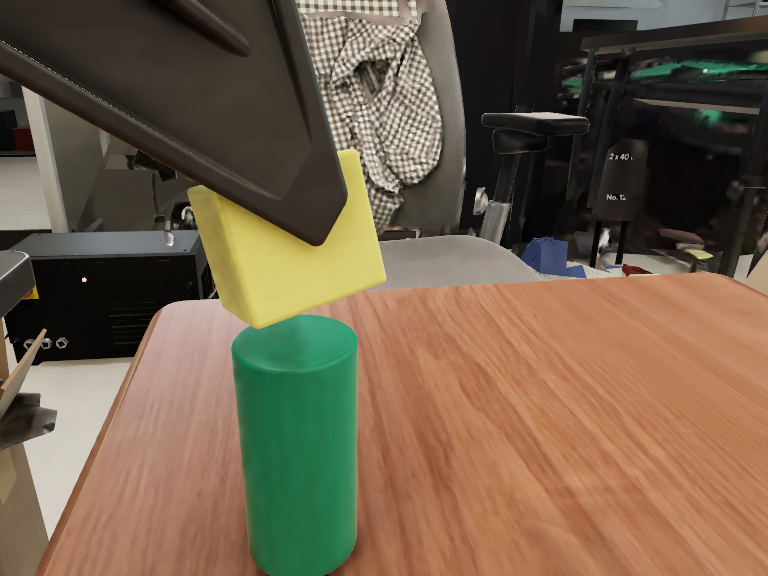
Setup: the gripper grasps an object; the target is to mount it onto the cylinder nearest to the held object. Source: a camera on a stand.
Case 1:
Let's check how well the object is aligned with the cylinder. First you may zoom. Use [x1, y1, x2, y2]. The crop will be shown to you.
[180, 160, 450, 430]
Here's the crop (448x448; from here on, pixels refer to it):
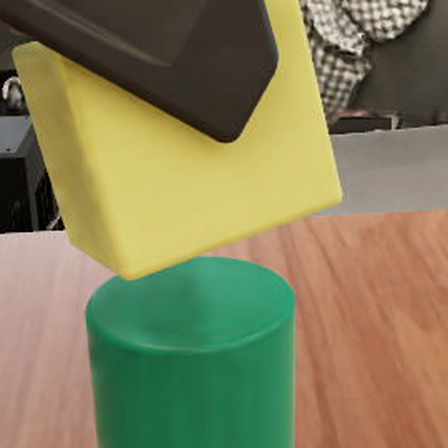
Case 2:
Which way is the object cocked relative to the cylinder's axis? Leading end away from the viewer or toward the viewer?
toward
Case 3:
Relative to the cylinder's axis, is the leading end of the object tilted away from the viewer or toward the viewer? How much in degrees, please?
9 degrees toward
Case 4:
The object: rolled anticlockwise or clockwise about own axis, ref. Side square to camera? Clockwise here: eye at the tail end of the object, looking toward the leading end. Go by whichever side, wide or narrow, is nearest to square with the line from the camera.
anticlockwise
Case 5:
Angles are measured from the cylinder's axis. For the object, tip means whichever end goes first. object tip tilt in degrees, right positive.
13
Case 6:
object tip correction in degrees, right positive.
-13
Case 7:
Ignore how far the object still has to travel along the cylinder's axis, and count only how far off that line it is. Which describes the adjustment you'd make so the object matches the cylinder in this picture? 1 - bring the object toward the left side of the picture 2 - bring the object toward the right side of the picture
1
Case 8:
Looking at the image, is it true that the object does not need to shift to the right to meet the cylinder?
Yes
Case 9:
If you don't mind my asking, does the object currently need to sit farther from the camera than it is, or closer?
farther
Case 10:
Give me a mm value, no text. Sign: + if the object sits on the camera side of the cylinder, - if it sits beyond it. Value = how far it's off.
2
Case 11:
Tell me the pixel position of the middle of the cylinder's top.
[191, 296]
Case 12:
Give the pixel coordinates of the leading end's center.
[202, 226]
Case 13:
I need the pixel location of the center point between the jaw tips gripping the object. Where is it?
[230, 91]
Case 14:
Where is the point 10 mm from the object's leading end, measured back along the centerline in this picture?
[181, 156]
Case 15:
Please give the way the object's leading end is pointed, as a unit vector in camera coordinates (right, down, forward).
[0.23, 0.94, 0.25]
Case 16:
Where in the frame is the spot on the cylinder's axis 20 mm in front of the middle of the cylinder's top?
[185, 162]
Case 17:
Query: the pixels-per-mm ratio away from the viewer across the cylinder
3.2
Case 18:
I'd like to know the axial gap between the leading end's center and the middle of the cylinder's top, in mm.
11
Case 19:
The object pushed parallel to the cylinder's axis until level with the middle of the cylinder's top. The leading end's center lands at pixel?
[205, 302]
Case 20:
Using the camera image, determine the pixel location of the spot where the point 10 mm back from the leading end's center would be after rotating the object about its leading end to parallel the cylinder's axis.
[199, 156]
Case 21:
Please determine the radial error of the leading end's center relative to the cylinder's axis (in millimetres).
3
